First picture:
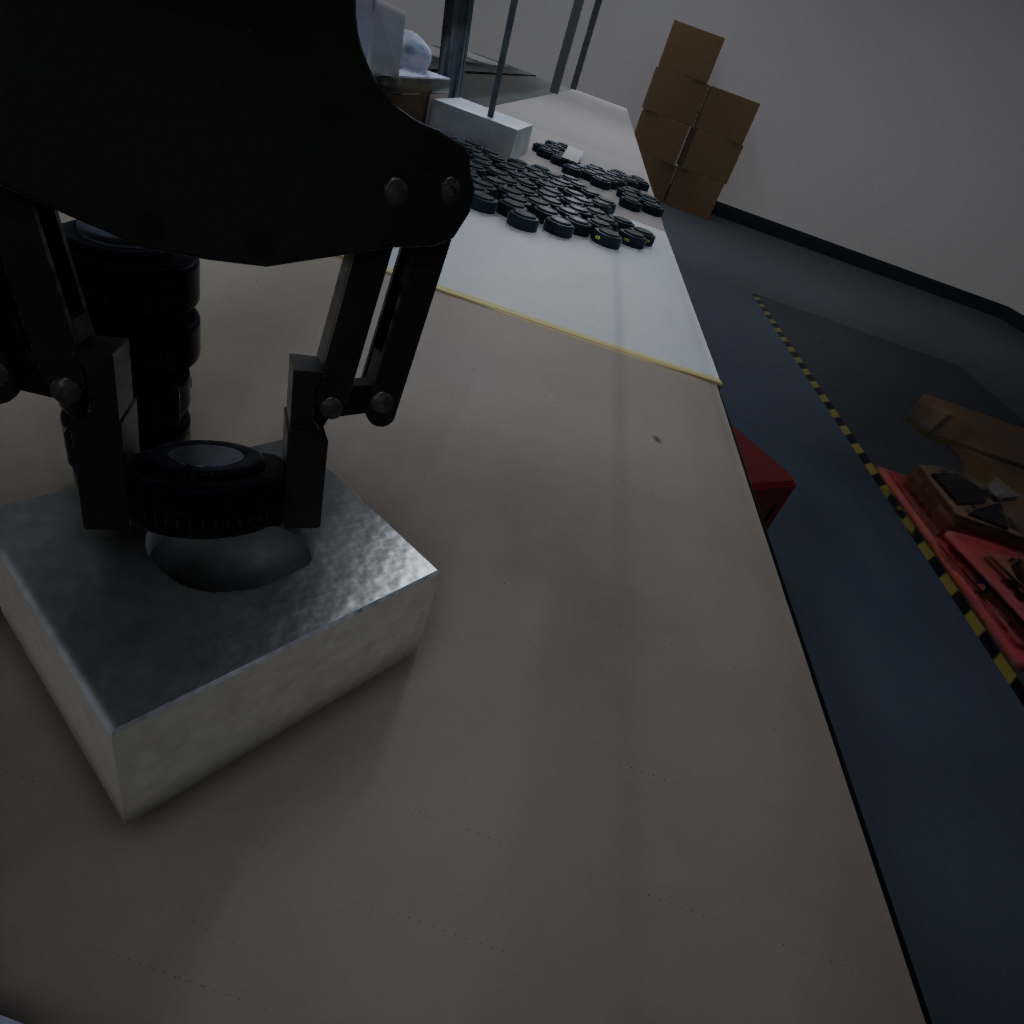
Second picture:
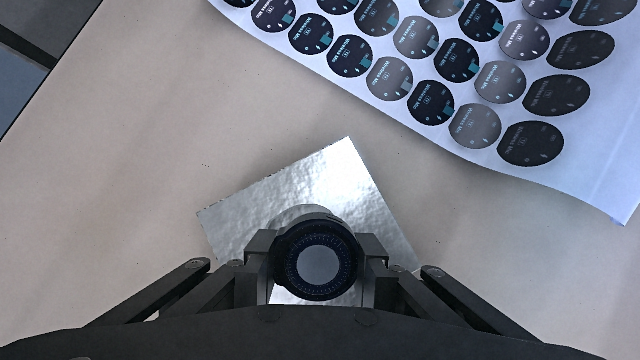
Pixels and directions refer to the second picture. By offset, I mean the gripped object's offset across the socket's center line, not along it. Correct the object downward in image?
No
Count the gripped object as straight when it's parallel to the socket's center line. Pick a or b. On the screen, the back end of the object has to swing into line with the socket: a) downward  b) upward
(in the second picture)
b
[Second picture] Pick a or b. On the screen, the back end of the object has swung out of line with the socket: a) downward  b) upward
a
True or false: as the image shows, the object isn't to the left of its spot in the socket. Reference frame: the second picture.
True
